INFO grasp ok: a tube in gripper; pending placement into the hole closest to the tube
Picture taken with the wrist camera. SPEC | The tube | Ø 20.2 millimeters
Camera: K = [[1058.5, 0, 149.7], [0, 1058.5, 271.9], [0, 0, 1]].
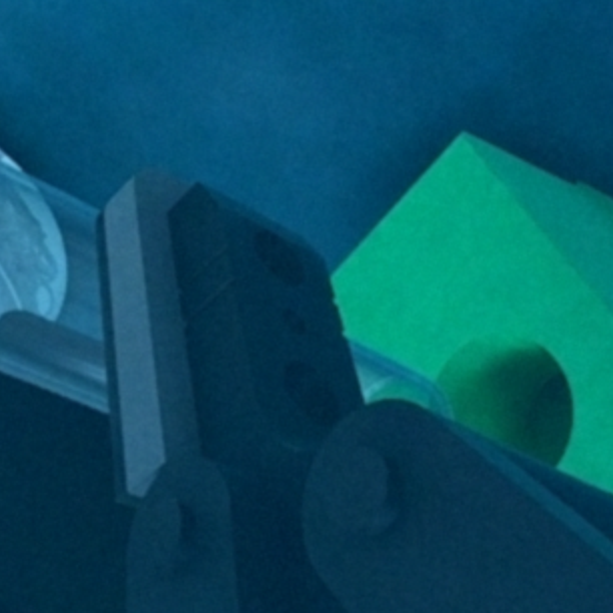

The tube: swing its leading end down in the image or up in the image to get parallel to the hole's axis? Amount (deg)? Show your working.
Leading end at (394, 445)
50 mm back along its center line: (85, 305)
If it were straight, that would be at (88, 389)
The difference has a component of 82.1 px up in the image
At about 9.38 px/mm, that's 82.1 / 9.38 = 8.8 mm
Its tail end leans asin(8.8 / 50) = 10° that way, so its leading end points down in the image
=> up, 10 degrees
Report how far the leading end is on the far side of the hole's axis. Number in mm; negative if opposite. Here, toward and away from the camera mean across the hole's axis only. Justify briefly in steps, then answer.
Leading end at (394, 445), hole at (496, 414)
Gap along the axis ≈ 4.5 mm
Pushed straight in, it lands at (416, 449)
Its miss has a component of 72.6 px away from the camera
Scale that way ≈ 6.47 px/mm
Offset = 72.6 / 6.47 = 11.2 mm
=> 11.2
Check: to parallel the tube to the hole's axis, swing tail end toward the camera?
yes
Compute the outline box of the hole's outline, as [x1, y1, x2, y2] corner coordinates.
[427, 332, 573, 498]
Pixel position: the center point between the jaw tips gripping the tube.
(126, 334)
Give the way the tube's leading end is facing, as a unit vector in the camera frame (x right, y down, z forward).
[0.79, 0.39, 0.48]
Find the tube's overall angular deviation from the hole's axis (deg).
12 degrees
